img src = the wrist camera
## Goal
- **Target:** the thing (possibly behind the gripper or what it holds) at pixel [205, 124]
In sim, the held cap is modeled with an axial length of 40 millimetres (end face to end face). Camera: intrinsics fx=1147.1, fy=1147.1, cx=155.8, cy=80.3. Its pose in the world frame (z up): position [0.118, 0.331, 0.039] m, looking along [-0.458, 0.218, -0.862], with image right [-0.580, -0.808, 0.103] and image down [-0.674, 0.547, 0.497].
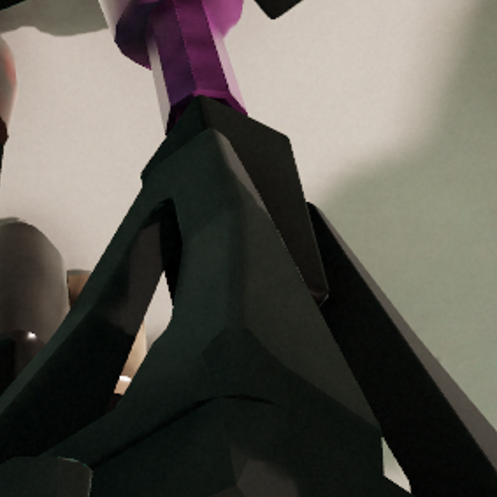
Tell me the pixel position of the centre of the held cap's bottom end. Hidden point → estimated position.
(214, 158)
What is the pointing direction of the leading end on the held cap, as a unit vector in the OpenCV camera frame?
[-0.10, -0.50, 0.86]
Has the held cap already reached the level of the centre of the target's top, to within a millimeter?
No
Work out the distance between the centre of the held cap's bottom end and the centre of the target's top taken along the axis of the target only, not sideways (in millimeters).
8.7
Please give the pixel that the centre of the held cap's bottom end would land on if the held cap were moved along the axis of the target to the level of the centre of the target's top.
(207, 130)
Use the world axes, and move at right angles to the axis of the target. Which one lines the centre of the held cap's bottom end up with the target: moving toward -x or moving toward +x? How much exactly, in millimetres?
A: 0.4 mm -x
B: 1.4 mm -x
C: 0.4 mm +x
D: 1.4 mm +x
D
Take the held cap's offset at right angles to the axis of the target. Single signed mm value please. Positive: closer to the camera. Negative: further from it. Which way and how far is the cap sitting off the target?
-1.5
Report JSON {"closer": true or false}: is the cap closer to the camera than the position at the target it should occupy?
{"closer": false}
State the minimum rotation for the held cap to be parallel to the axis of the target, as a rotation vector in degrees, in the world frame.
[0, 0, 0]
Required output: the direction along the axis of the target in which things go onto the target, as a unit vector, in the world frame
[0.00, 0.00, -1.00]
